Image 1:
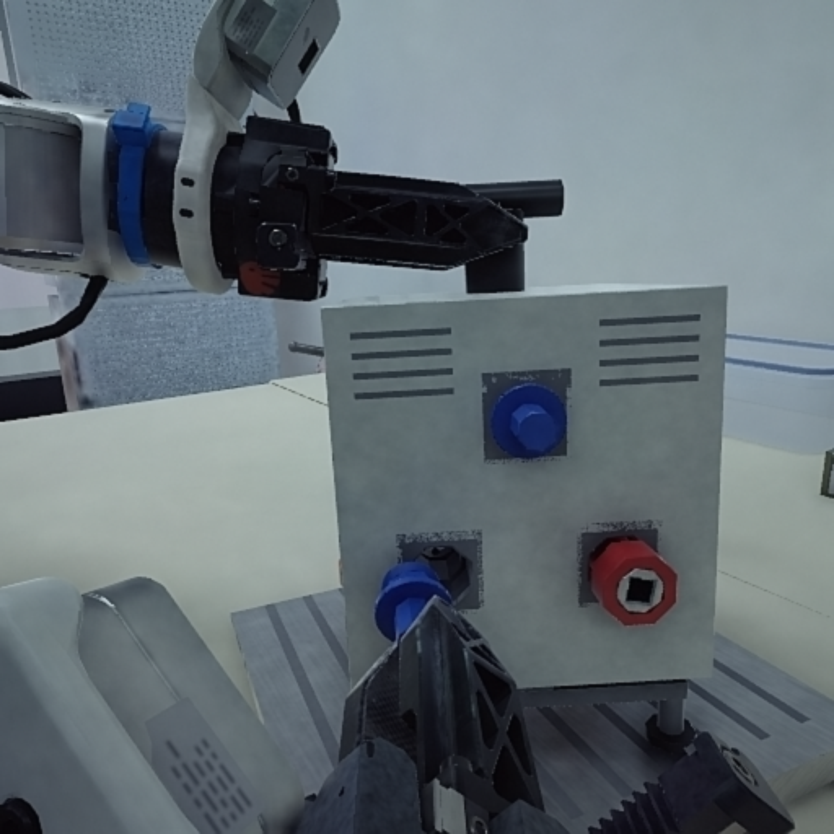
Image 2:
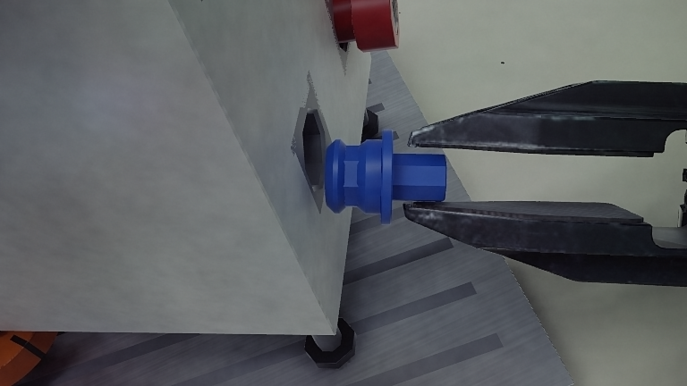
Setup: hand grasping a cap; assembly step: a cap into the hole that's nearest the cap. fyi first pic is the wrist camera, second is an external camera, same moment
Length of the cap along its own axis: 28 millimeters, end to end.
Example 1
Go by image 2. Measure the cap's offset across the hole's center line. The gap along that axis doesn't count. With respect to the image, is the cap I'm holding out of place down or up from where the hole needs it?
down

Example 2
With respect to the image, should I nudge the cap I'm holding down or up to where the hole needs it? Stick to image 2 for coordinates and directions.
up

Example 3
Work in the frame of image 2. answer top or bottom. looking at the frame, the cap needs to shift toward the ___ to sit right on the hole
top

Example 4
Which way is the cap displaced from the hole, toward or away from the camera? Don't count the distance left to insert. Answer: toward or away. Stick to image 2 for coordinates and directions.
toward

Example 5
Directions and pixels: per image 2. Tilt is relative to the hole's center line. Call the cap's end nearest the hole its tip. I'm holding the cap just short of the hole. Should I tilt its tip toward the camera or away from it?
Away from the camera.

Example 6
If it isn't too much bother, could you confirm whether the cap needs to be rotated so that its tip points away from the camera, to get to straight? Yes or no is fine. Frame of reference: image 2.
Yes

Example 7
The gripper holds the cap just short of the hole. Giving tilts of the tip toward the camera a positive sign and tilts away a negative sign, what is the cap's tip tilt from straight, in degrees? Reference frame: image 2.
+9°

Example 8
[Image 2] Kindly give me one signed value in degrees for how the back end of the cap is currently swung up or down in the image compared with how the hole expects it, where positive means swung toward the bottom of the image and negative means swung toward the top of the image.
+4°

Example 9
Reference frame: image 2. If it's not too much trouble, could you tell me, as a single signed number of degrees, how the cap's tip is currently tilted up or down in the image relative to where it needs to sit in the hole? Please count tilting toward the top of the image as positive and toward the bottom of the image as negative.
+4°

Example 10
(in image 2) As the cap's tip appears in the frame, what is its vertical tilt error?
Tip tilted up
